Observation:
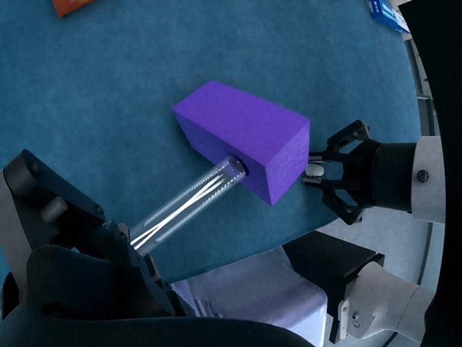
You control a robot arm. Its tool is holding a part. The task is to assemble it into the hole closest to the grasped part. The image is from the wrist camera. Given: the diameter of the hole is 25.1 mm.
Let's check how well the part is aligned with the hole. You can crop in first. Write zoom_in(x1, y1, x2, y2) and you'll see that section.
zoom_in(170, 120, 300, 250)
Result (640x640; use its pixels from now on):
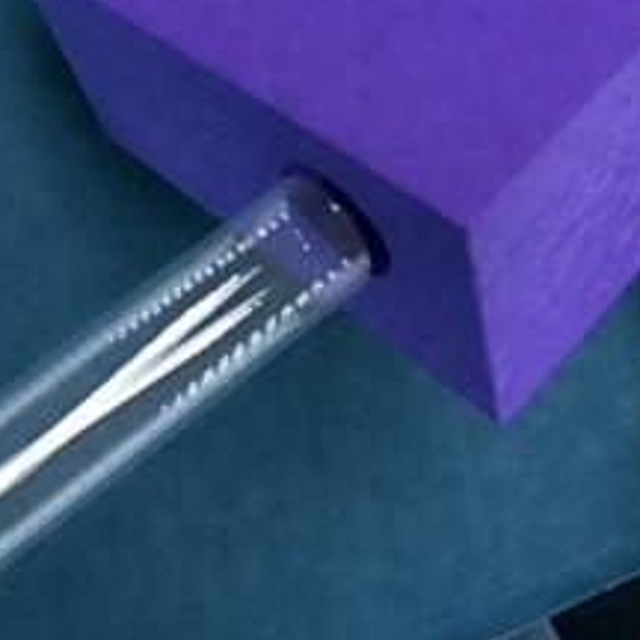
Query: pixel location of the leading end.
(326, 230)
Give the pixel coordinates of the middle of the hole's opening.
(335, 219)
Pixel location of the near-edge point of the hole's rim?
(354, 201)
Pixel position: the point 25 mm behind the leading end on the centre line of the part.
(198, 328)
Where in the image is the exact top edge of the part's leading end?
(286, 179)
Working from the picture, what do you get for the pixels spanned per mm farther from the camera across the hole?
1.9
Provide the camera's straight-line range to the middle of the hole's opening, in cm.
18.2 cm
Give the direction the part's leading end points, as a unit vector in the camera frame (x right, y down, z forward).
[0.74, -0.57, 0.35]
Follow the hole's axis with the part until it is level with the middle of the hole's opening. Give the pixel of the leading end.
(358, 200)
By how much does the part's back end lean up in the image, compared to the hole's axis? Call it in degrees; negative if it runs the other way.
5
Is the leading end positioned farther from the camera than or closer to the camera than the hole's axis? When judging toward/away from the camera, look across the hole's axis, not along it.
Closer
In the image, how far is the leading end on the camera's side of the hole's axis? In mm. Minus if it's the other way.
14.4
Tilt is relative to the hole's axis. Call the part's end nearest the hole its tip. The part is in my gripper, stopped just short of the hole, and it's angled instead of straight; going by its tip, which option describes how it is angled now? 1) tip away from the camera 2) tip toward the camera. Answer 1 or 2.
1
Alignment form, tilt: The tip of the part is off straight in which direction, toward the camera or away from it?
The tip is off straight by 5° away from the camera.
